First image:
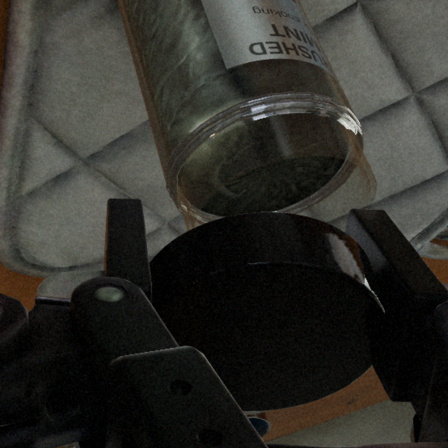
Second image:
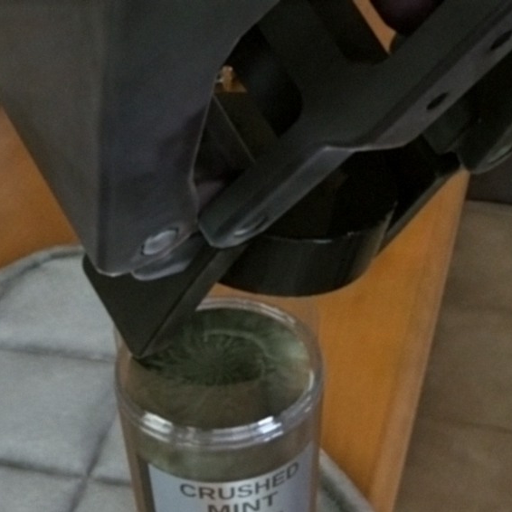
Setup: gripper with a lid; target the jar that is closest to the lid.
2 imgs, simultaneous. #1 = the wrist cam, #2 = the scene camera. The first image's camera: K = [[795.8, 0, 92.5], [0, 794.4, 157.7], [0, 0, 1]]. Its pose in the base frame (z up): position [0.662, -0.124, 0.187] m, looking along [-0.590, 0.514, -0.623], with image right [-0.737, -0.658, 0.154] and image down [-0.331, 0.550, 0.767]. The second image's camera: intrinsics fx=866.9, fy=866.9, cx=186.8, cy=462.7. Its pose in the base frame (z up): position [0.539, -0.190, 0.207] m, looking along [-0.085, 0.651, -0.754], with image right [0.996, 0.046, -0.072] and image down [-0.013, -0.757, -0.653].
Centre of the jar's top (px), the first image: (282, 214)
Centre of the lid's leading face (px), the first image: (253, 293)
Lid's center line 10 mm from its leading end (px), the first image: (261, 335)
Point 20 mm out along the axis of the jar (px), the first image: (313, 297)
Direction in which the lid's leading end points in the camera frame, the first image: [0.02, -0.65, 0.76]
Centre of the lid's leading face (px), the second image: (258, 217)
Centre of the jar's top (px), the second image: (215, 318)
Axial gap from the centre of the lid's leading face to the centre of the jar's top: 18 mm
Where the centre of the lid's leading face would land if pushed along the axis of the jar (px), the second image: (259, 293)
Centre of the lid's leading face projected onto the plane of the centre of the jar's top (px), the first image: (230, 220)

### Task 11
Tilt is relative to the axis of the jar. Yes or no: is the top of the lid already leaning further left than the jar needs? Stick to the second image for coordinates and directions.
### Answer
no

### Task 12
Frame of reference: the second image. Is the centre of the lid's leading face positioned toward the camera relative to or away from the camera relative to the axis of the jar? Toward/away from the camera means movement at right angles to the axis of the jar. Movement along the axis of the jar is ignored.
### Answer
Away

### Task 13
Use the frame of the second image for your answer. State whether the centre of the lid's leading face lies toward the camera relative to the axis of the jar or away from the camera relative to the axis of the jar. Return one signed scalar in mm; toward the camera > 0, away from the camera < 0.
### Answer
-7

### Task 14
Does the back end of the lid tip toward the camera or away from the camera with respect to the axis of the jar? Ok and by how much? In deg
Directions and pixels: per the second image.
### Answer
Toward, 2°

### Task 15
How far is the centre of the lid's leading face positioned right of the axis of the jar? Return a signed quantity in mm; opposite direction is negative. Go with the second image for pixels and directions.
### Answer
9

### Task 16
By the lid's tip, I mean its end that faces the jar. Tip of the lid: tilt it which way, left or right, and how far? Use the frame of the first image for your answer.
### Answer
6° to the left

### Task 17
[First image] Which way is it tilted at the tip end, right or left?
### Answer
right
